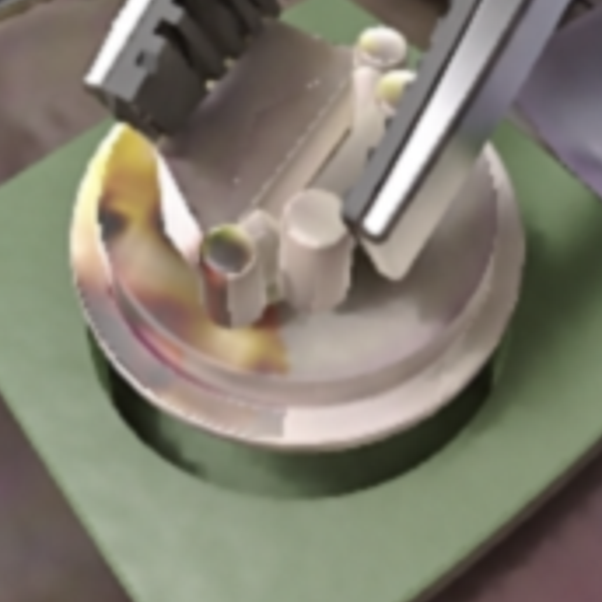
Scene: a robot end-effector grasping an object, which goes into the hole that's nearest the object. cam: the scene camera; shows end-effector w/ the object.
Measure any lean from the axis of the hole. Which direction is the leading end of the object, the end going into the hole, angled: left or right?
left

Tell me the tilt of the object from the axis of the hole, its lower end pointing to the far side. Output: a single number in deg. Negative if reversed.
4

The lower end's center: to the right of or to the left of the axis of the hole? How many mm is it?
Right, 1 mm

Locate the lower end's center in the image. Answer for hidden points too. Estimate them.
(297, 234)

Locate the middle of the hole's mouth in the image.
(297, 290)

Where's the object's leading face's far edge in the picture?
(283, 63)

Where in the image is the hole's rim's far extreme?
(285, 125)

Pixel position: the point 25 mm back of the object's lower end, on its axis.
(299, 134)

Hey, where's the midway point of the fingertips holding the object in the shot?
(249, 178)

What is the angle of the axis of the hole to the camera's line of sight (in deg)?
31 degrees

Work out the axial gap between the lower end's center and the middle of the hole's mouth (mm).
14 mm

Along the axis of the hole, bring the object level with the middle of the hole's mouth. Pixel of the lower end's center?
(300, 285)

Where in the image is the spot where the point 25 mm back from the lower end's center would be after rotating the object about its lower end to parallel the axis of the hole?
(288, 123)
